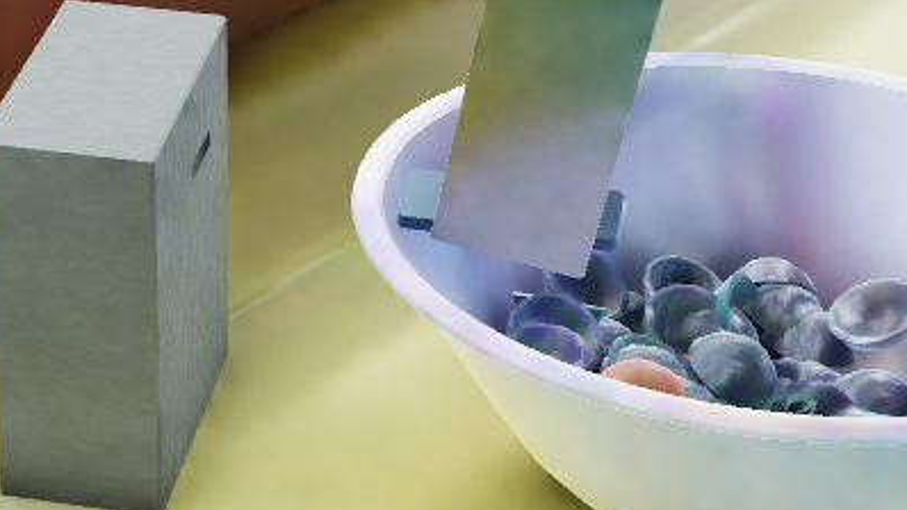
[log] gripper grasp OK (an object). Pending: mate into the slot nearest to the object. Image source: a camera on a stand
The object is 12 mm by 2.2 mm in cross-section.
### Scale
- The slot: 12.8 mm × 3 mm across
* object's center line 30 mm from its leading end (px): (594, 217)
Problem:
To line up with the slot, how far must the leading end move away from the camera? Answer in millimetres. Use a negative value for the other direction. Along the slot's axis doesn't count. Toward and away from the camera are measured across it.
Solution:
-2
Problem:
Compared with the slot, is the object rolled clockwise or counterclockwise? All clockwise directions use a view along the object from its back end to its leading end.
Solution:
counterclockwise
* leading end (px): (401, 196)
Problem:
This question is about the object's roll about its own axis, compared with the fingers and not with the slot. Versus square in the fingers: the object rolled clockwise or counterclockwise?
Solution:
counterclockwise
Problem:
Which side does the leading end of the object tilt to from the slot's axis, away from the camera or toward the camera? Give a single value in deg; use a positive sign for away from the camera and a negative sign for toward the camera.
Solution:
1.7
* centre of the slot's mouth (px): (201, 155)
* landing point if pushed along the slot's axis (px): (201, 173)
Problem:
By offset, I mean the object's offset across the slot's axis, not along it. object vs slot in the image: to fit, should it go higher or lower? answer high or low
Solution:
high
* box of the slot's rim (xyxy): [191, 131, 210, 184]
